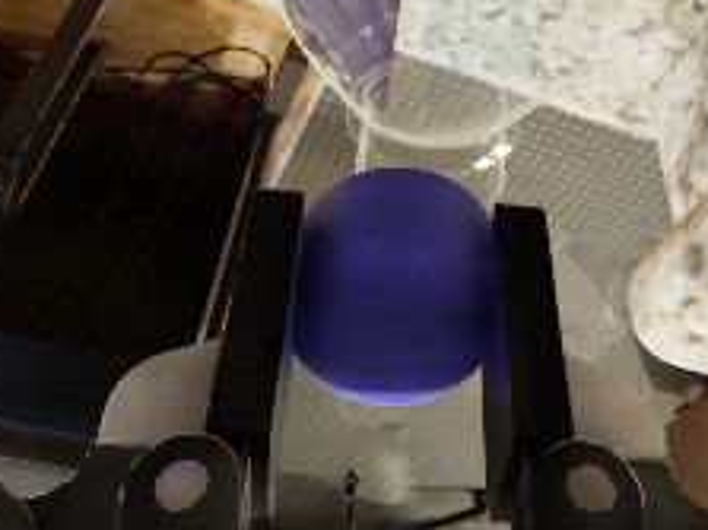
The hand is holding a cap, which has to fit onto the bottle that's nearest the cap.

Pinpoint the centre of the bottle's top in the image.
[430, 179]
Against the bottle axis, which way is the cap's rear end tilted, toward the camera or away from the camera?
Toward
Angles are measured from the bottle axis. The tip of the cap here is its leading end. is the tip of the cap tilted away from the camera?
yes
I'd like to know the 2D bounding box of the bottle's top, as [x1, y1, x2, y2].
[353, 127, 504, 226]
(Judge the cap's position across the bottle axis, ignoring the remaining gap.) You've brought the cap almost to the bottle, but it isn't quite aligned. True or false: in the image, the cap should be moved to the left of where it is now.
False
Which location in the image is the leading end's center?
[398, 246]
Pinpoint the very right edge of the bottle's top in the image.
[505, 184]
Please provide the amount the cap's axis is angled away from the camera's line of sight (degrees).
40
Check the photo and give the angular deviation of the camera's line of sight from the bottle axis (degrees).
49
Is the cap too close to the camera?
No.
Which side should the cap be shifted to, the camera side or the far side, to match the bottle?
The camera side, 2 mm.
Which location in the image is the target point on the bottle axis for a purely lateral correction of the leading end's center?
[426, 239]
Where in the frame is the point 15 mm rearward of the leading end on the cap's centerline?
[393, 315]
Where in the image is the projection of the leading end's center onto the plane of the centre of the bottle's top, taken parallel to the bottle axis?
[403, 187]
